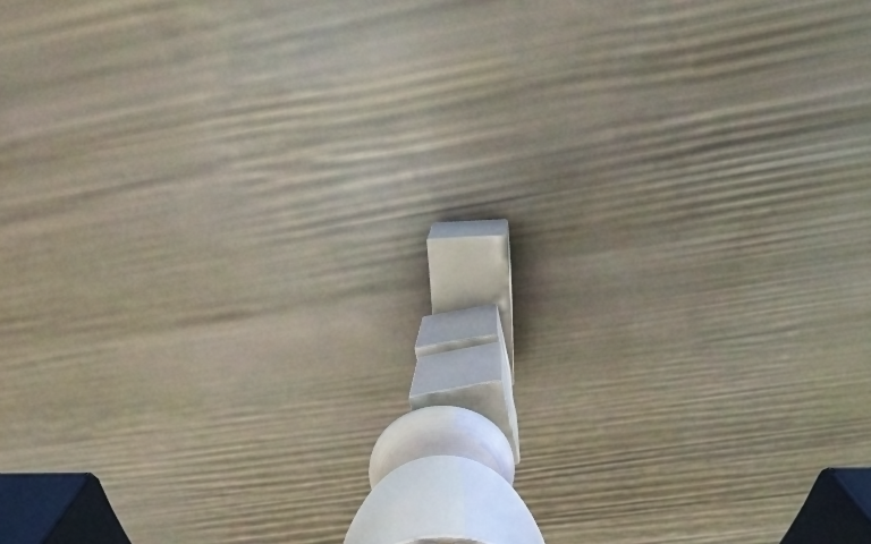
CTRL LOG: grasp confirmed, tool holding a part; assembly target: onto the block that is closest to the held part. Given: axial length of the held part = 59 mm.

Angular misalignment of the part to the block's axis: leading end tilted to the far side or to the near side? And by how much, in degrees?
Far side, 1°
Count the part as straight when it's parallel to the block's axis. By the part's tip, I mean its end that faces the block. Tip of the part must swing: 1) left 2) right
2
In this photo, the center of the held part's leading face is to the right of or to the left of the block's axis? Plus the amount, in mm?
Left, 6 mm
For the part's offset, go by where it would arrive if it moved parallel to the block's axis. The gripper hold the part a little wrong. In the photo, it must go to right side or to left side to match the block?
Right side
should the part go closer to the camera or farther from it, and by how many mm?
closer to the camera, 3 mm
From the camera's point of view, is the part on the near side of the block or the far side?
The far side.
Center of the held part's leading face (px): (441, 468)
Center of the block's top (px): (464, 432)
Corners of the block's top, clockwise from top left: (406, 398), (502, 380), (521, 466), (429, 481)
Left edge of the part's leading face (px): (369, 465)
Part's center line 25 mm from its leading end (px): (443, 527)
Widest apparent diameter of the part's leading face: 144 px
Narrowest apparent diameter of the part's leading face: 123 px
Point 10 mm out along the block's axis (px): (463, 451)
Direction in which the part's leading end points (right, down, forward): [0.00, -0.31, 0.95]
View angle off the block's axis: 31°
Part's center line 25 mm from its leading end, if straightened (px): (436, 527)
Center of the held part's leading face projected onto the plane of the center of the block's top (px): (444, 438)
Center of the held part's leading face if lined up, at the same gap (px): (463, 462)
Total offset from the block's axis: 7 mm
